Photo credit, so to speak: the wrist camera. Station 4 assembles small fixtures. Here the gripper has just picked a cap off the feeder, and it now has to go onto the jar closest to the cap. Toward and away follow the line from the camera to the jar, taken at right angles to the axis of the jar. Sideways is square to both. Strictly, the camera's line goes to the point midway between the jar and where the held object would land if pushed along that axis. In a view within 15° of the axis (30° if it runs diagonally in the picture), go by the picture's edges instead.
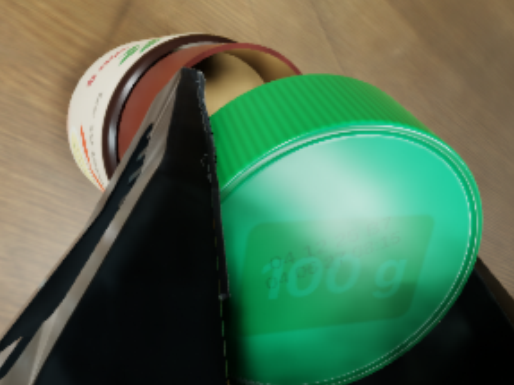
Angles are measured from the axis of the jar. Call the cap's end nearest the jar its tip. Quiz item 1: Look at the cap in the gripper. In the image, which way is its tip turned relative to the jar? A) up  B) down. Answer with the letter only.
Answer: A

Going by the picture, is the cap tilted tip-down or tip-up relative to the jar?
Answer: tip-up

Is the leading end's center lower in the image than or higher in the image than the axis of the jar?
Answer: lower

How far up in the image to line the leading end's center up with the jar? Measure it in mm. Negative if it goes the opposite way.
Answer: 9.8

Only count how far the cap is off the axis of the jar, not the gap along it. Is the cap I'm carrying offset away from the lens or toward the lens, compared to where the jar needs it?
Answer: It's offset away from the lens.

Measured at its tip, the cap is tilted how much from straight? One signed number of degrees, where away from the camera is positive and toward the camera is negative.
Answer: +9°

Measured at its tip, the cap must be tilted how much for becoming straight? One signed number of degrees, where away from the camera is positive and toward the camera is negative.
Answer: -9°

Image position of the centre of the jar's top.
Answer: (243, 144)

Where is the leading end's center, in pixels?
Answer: (301, 203)

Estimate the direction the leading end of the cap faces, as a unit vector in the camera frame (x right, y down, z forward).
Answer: [-0.28, -0.35, 0.90]

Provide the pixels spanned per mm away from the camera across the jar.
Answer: 2.9

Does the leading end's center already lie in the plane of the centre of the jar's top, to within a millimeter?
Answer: no

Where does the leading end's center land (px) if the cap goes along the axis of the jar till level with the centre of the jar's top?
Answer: (244, 181)
